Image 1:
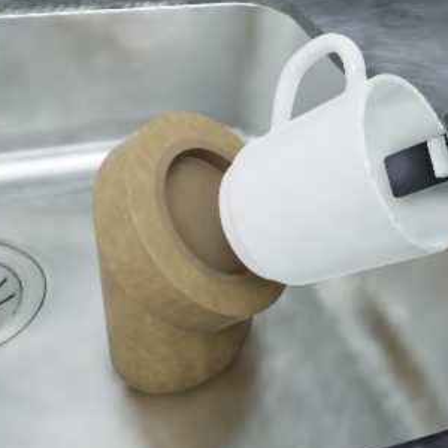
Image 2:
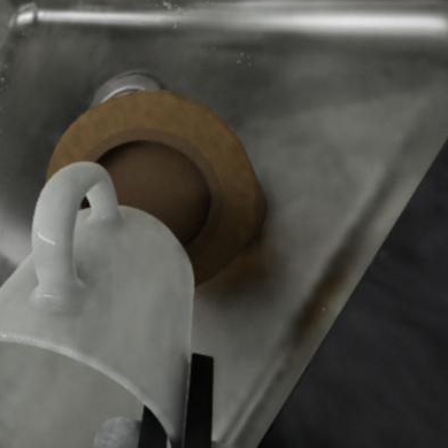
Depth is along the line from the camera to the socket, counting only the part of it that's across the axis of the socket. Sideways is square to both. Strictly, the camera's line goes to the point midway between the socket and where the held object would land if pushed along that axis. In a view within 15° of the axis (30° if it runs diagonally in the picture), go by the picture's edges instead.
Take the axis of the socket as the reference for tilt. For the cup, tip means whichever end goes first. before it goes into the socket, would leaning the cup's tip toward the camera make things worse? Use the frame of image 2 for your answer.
yes

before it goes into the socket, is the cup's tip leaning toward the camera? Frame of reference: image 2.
yes

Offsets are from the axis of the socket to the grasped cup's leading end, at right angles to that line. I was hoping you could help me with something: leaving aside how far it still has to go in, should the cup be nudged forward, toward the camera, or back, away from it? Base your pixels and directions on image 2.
forward

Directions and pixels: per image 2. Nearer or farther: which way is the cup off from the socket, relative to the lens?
Farther

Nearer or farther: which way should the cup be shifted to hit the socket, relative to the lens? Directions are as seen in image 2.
Nearer
